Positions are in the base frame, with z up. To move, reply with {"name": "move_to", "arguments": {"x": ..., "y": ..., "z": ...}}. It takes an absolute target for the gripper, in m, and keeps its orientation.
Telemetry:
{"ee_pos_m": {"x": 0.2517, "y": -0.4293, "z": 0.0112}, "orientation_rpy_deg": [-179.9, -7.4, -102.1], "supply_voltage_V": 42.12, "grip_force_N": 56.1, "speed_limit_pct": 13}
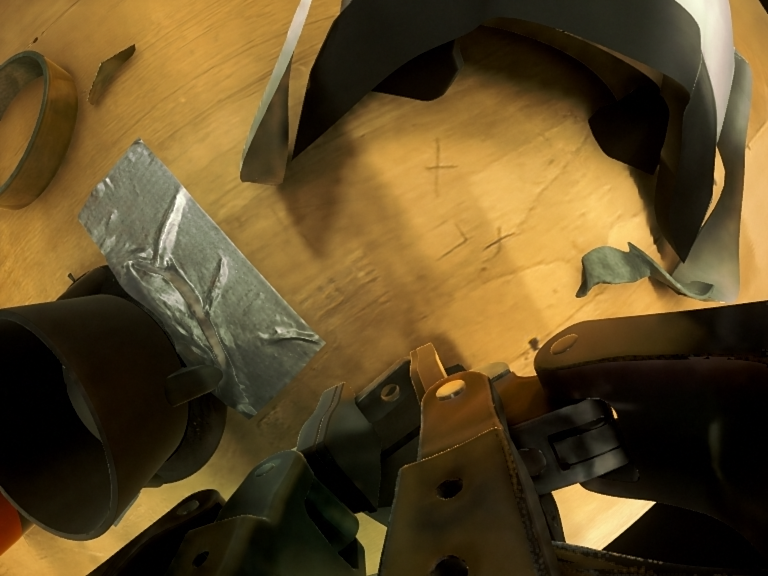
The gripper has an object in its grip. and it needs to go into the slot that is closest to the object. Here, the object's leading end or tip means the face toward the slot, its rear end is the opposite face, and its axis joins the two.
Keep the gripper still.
{"name": "move_to", "arguments": {"x": 0.2517, "y": -0.4293, "z": 0.0112}}
